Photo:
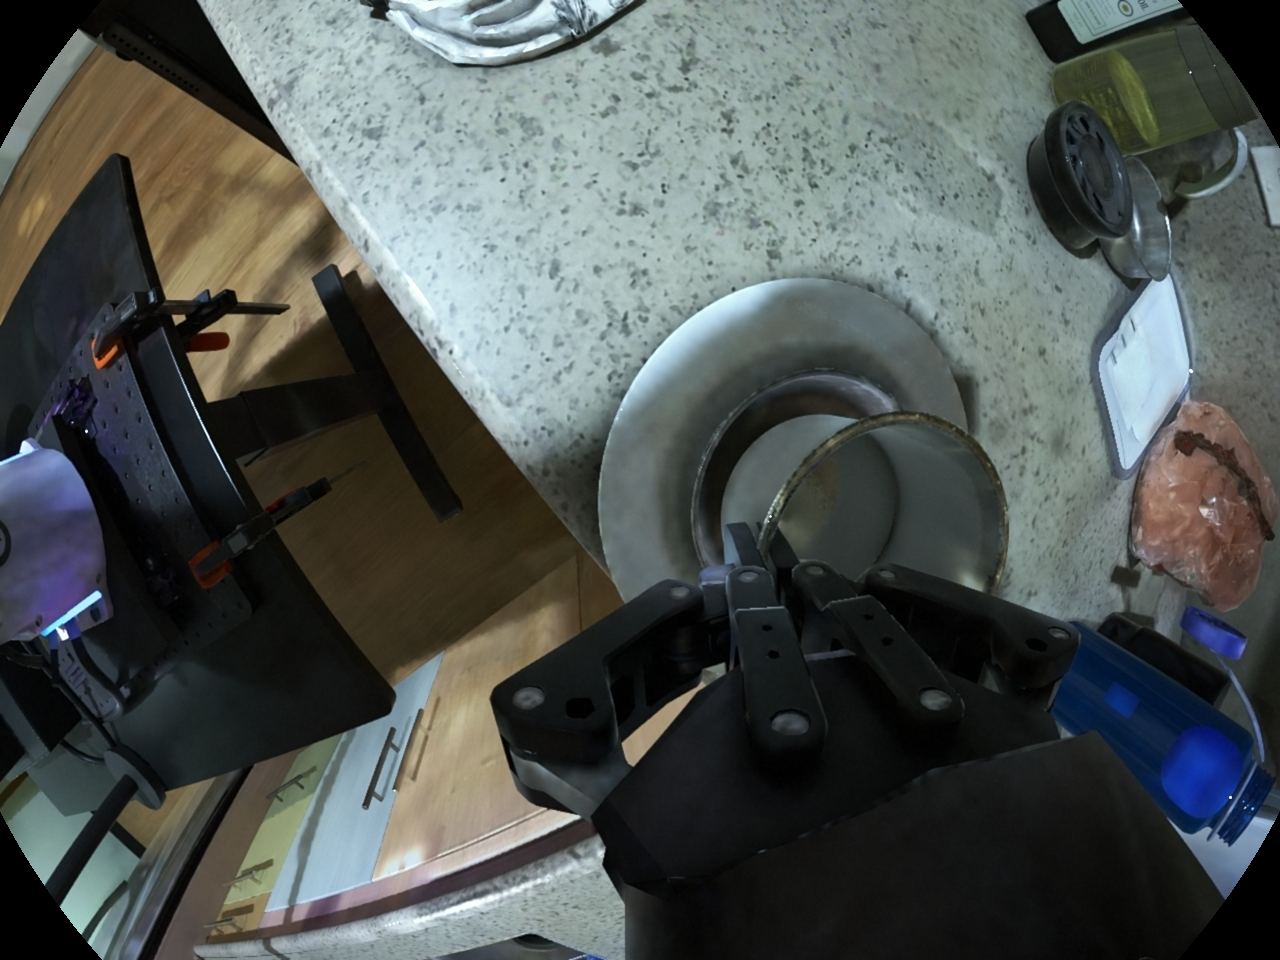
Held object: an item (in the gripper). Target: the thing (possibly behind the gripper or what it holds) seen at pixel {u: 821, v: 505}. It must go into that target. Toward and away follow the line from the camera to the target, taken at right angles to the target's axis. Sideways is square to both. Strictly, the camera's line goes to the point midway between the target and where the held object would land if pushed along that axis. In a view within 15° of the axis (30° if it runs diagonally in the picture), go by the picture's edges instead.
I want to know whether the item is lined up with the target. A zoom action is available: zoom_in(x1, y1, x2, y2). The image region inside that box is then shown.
zoom_in(590, 230, 1070, 710)
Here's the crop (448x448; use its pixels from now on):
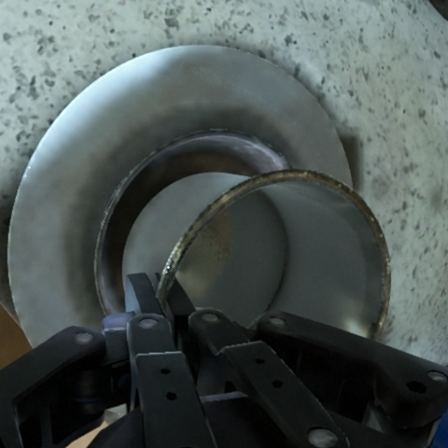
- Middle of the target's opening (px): (216, 256)
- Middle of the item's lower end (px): (210, 264)
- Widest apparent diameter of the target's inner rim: 238 px
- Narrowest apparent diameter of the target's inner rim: 199 px
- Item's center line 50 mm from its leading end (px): (253, 292)
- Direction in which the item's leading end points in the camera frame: [-0.03, -0.16, 0.99]
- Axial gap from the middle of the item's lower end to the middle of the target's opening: 9.6 mm
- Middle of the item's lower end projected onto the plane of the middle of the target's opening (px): (201, 258)
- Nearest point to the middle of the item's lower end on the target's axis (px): (224, 262)
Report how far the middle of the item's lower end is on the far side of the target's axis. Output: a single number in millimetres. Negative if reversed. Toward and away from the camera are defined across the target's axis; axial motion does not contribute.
-7.1
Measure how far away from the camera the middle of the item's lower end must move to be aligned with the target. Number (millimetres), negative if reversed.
7.1
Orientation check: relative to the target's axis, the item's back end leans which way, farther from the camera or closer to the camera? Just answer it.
Closer
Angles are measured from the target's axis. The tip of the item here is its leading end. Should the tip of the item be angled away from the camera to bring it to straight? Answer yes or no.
no
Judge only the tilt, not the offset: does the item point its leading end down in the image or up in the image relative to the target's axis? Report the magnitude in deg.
Down, 1°
